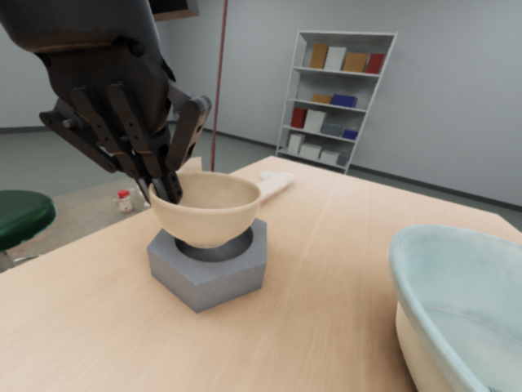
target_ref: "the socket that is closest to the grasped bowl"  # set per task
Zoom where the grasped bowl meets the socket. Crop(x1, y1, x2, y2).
crop(90, 140, 260, 310)
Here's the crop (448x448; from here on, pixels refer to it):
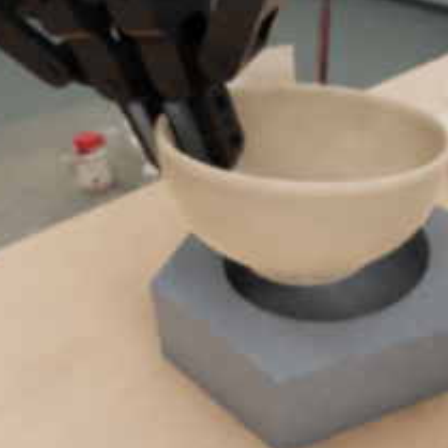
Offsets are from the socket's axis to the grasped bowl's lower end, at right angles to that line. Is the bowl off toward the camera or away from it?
toward
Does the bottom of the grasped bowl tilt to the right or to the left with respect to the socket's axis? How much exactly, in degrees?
Left, 2°
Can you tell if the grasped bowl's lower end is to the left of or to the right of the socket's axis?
Left
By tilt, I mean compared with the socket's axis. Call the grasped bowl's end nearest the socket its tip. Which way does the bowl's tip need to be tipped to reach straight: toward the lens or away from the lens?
Away from the lens, by 6°.
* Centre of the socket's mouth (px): (331, 244)
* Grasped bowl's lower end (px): (309, 247)
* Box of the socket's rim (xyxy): [222, 190, 430, 321]
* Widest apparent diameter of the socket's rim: 207 px
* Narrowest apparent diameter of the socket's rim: 131 px
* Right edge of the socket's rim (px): (428, 242)
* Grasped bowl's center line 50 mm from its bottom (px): (315, 129)
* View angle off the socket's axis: 51°
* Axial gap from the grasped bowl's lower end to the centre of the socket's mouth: 2.6 mm
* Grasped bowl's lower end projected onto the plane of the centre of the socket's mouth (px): (308, 252)
